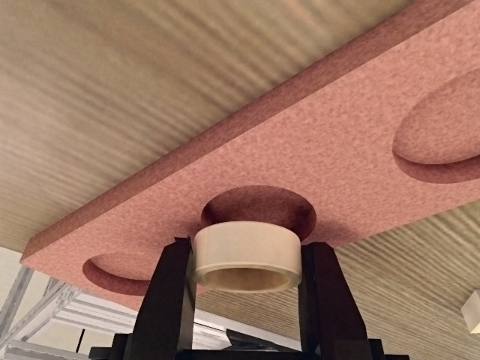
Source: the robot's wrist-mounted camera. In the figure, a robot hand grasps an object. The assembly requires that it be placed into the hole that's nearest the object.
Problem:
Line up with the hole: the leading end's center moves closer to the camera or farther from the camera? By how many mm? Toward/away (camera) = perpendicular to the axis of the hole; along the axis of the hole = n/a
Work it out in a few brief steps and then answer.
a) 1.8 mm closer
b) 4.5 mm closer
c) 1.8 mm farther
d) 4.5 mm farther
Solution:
Leading end at x=247, y=241, hole at x=258, y=222
Gap along the axis ≈ 5.5 mm
Pushed straight in, it lands at x=247, y=229
Its miss has a component of 6.5 px farther from the camera
Scale that way ≈ 1.45 px/mm
Offset = 6.5 / 1.45 = 4.5 mm
So: b

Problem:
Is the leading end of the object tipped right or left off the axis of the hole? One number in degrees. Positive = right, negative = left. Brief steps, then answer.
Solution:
Leading end at x=247, y=241
10 mm back along its center line: x=246, y=267
If it were straight, that would be at x=247, y=264
The difference has a component of 0.6 px left
At about 2.71 px/mm, that's 0.6 / 2.71 = 0.2 mm
Its tail end leans asin(0.2 / 10) = 1° that way, so its leading end points right
So: +1

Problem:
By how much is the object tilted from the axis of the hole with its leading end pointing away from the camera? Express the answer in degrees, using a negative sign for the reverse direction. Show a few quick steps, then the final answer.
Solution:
Leading end at x=247, y=241
10 mm back along its center line: x=246, y=267
If it were straight, that would be at x=247, y=264
The difference has a component of 2.6 px farther from the camera
At about 1.32 px/mm, that's 2.6 / 1.32 = 2.0 mm
Its tail end leans asin(2.0 / 10) = 12° that way, so its leading end points closer to the camera
So: -12

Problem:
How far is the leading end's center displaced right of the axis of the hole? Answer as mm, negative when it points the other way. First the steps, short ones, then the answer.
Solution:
Leading end at x=247, y=241, hole at x=258, y=222
Gap along the axis ≈ 5.5 mm
Pushed straight in, it lands at x=247, y=229
Its miss has a component of 11.3 px left
Scale that way ≈ 2.56 px/mm
Offset = 11.3 / 2.56 = 4.4 mm
So: -4.4
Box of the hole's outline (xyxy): [200, 185, 316, 252]
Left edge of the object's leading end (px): x=194, y=240
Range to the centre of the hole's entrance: 14.0 cm
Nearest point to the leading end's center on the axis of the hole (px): x=258, y=235
